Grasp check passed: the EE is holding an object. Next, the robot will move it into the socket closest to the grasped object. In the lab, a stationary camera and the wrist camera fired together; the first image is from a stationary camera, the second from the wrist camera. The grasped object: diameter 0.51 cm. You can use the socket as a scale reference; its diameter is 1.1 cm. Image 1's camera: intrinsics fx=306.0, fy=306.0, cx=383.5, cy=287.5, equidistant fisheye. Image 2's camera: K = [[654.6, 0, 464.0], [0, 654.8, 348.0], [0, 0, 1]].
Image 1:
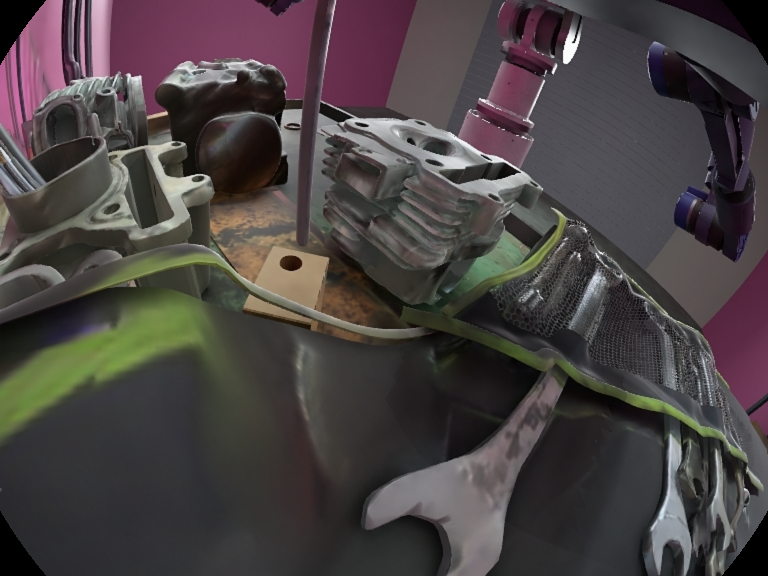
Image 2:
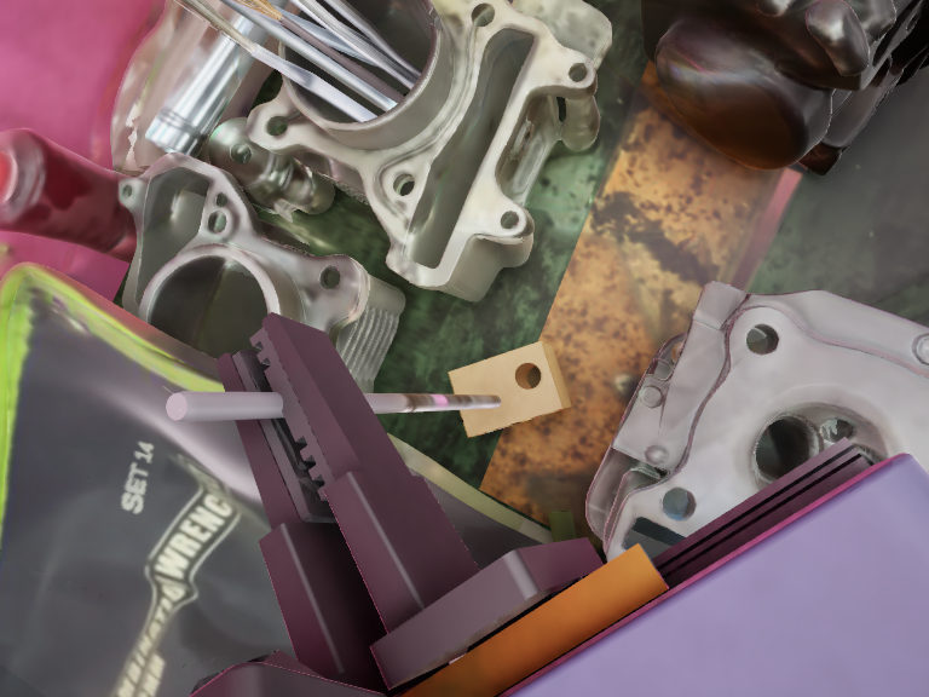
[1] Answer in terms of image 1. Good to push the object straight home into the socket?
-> No. Tilt the object's tail end 3° right and 5° farther from the camera, pivoting on its leading end. Move the object 4 mm left and 13 mm farther from the camera. Then push it straight in.
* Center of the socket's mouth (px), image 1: (290, 262)
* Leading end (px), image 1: (302, 242)
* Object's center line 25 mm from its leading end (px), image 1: (304, 189)
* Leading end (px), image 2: (495, 401)
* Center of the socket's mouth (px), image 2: (527, 375)
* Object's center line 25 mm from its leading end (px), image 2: (474, 401)
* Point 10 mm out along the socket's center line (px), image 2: (524, 375)
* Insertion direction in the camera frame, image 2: [0.25, 0.06, 0.97]
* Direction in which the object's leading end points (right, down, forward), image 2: [0.34, 0.07, 0.94]
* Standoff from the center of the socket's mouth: 23 mm
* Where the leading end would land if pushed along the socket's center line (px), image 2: (506, 400)
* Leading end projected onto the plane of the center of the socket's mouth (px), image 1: (299, 282)
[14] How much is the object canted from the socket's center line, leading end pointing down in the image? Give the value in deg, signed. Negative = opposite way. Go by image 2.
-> 1
